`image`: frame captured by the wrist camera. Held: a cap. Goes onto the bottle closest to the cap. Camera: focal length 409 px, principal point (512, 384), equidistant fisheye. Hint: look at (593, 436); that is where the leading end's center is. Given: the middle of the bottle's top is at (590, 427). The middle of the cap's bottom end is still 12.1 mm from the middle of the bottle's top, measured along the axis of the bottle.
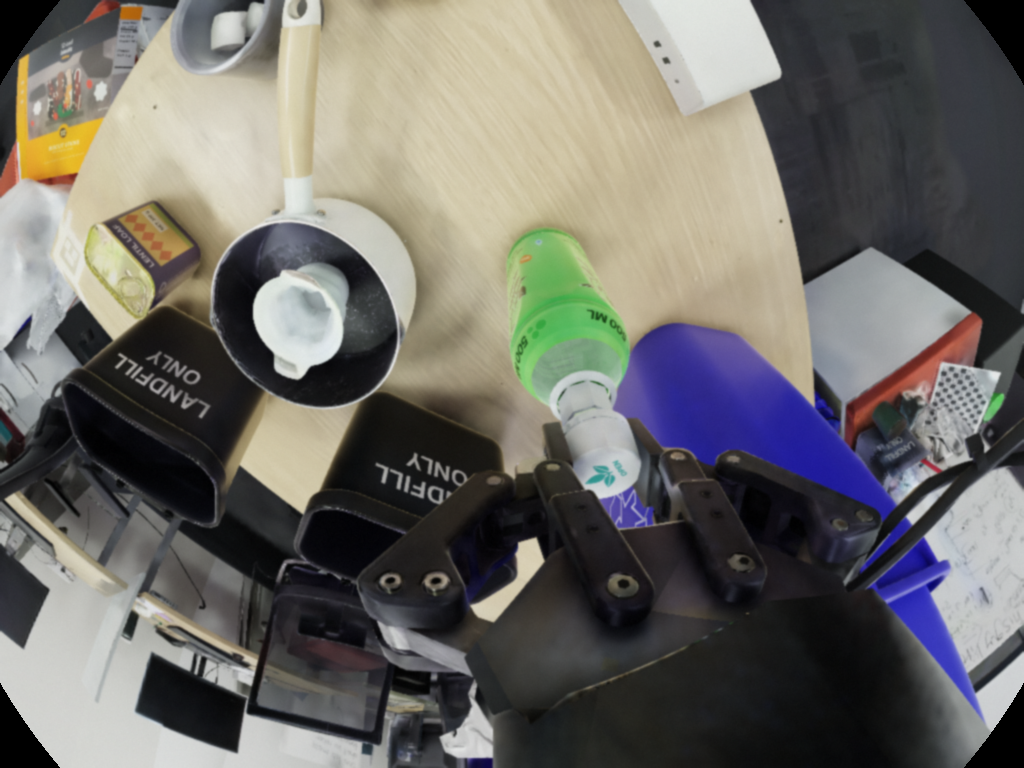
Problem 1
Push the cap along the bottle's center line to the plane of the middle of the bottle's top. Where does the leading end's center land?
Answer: (588, 416)
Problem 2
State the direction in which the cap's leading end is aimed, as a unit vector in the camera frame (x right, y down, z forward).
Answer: [-0.03, -0.60, 0.80]
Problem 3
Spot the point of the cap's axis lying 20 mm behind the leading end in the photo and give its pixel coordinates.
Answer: (603, 474)
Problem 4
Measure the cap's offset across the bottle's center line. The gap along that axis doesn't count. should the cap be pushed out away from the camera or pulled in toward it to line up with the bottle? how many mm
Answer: pushed out away from the camera, 6.1 mm
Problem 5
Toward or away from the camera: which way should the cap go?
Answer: Away from the camera
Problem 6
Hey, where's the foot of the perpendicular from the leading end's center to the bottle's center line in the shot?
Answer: (595, 446)
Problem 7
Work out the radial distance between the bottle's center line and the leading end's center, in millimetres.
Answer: 6.1 mm
